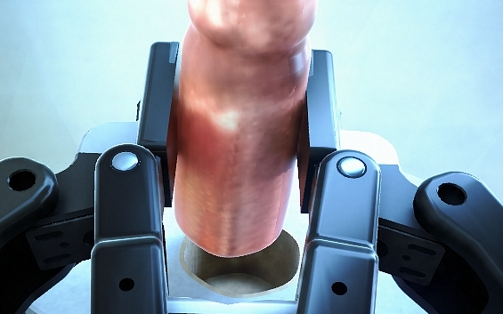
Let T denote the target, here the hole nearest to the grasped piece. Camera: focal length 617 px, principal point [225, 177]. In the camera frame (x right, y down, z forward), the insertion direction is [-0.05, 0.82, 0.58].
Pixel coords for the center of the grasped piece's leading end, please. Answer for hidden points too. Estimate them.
[229, 217]
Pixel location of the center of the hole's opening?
[242, 252]
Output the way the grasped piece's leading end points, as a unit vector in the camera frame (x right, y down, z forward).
[-0.06, 0.65, 0.76]
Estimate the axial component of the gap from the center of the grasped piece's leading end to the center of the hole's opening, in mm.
14 mm
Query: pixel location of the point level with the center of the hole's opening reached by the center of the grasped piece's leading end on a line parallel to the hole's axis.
[227, 251]
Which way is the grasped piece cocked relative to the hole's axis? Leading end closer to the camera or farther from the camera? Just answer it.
Farther
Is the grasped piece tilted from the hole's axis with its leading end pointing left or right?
Left
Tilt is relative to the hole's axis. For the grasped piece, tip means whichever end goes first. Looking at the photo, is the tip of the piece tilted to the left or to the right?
To the left.
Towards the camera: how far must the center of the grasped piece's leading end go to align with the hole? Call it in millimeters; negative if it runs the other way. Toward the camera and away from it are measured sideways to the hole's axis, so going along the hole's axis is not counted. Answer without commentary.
0
